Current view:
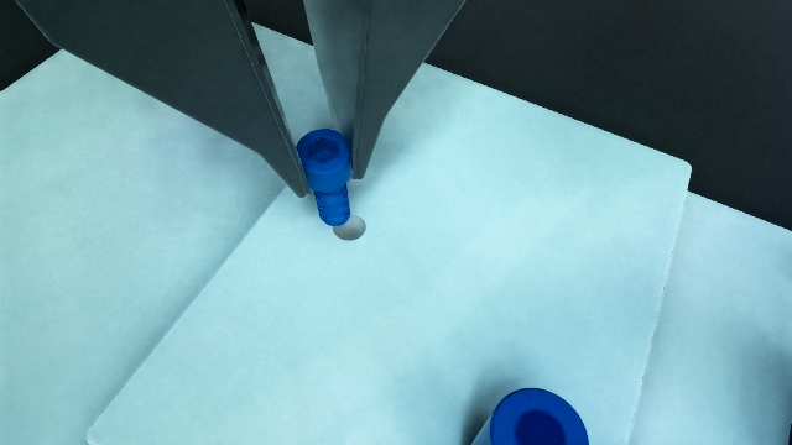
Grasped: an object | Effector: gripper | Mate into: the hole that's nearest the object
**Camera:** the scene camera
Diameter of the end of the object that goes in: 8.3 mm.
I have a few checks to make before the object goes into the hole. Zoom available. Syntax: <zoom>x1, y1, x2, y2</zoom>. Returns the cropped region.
<zoom>250, 120, 430, 300</zoom>
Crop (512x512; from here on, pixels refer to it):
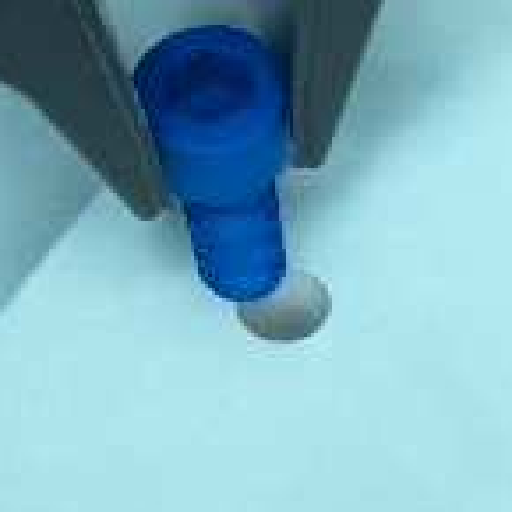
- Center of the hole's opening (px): (282, 301)
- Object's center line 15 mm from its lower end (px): (224, 178)
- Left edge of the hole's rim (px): (235, 301)
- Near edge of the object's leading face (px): (242, 304)
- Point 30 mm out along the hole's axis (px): (287, 87)
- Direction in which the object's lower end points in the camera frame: [0.01, 0.50, 0.87]
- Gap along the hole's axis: 3 mm
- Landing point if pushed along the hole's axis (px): (243, 287)
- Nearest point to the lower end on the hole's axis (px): (283, 280)
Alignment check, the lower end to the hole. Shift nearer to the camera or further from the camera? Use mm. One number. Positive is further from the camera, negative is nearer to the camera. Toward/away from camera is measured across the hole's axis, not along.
-2
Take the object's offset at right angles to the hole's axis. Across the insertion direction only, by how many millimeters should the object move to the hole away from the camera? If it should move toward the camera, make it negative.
-2 mm
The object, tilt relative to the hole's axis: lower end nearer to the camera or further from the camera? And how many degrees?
6° further
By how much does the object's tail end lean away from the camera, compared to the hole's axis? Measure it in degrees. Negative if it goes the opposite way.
-6
